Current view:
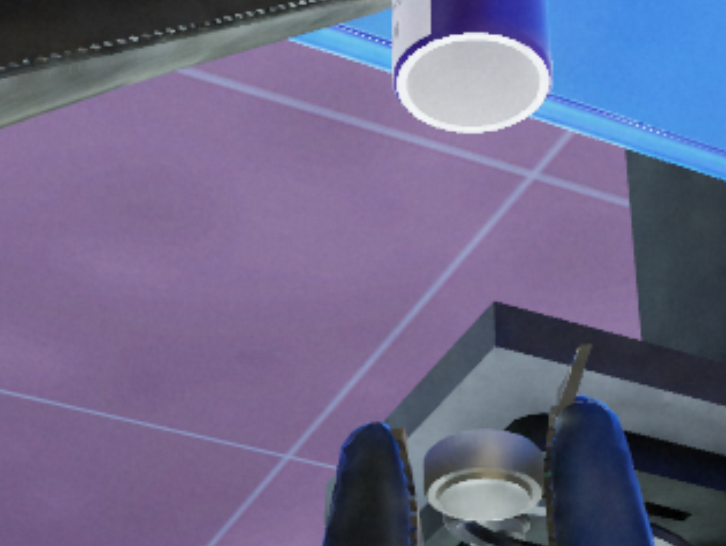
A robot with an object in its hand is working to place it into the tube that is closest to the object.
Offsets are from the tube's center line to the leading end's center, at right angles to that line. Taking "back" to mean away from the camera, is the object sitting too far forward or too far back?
too far back

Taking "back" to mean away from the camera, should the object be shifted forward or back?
forward

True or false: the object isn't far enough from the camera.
False
